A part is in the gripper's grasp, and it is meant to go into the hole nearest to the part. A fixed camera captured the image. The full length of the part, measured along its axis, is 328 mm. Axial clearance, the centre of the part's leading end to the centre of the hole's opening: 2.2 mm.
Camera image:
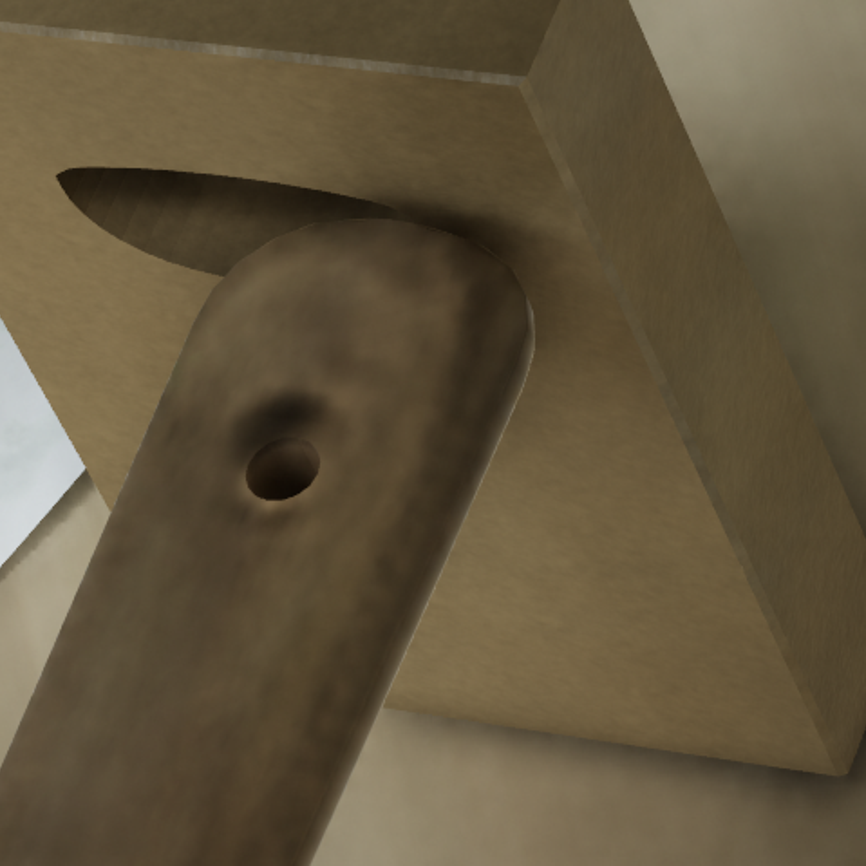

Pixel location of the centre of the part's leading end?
(413, 257)
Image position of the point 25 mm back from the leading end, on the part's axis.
(299, 516)
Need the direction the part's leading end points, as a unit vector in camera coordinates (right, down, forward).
[0.36, -0.78, 0.52]
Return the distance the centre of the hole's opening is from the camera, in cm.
58.3 cm
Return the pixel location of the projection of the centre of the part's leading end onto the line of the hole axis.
(239, 252)
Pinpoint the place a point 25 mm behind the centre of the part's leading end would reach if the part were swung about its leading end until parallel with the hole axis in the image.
(299, 518)
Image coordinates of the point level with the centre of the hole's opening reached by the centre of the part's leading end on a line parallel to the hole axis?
(423, 235)
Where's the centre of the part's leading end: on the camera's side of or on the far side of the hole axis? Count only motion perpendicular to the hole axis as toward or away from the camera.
Camera's side
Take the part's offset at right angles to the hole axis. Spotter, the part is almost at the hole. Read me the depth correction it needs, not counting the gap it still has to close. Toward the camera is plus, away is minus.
-10.3 mm
